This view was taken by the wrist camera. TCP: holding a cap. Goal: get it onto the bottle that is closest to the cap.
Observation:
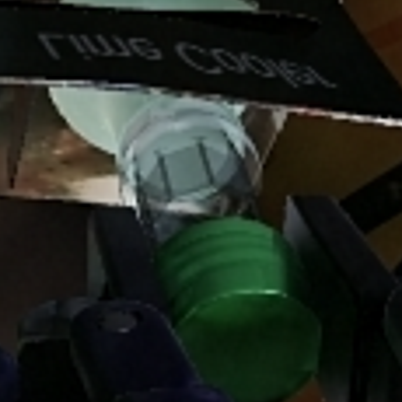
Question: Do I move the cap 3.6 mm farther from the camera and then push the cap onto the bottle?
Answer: Yes. It's already straight, so go ahead.
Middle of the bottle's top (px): [205, 232]
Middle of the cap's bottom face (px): [217, 282]
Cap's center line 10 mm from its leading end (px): [230, 324]
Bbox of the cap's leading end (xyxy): [135, 214, 299, 345]
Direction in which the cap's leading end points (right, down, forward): [-0.06, -0.60, 0.80]
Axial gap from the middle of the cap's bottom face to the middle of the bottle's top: 18.2 mm
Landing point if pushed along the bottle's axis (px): [197, 216]
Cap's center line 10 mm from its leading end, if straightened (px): [229, 324]
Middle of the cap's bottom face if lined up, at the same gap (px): [224, 299]
